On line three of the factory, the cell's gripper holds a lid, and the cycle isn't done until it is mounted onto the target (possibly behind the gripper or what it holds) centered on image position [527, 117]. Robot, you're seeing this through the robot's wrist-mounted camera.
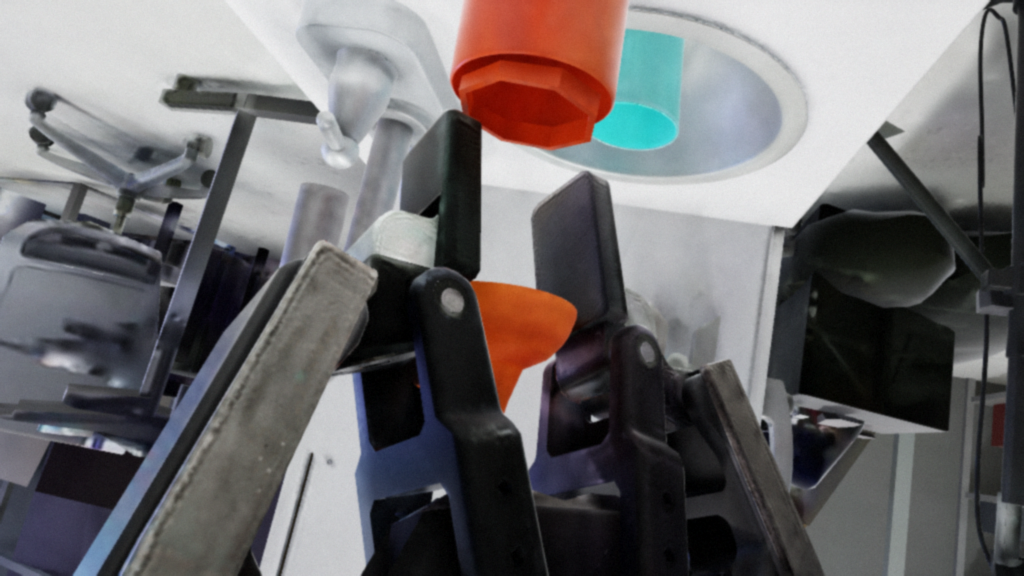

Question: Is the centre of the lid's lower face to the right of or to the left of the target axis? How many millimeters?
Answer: right, 1.7 mm
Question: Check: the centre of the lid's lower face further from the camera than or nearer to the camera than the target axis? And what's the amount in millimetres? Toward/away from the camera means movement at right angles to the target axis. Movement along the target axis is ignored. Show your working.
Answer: Leading end at [494, 304], target at [527, 117]
Gap along the axis ≈ 37.3 mm
Pushed straight on, it lands at [529, 144]
Its miss has a component of 26.0 px further from the camera
Scale that way ≈ 2.07 px/mm
Offset = 26.0 / 2.07 = 12.6 mm
Answer: further, 12.6 mm
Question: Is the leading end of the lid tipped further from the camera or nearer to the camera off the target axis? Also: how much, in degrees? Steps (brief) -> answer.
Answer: Leading end at [494, 304]
10 mm back along its center line: [488, 350]
If it were straight, that would be at [484, 350]
The difference has a component of 0.5 px nearer to the camera
At about 0.48 px/mm, that's 0.5 / 0.48 = 1.0 mm
Its back end leans asin(1.0 / 10) = 6° that way, so its leading end points further from the camera
Answer: further, 6 degrees
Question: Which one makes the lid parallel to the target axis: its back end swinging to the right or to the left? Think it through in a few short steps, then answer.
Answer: Leading end at [494, 304]
10 mm back along its center line: [488, 350]
If it were straight, that would be at [484, 350]
The difference has a component of 4.3 px to the right
At about 4.81 px/mm, that's 4.3 / 4.81 = 0.9 mm
Its back end leans asin(0.9 / 10) = 5° that way, so its leading end points to the left
Answer: left
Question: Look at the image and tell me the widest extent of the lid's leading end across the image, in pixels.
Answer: 166 px
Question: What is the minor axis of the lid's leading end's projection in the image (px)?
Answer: 47 px
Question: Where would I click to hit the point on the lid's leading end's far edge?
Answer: [490, 324]
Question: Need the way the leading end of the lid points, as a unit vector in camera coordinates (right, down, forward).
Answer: [0.11, -0.95, 0.31]
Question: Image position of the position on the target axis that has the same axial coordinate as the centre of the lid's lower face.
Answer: [488, 291]
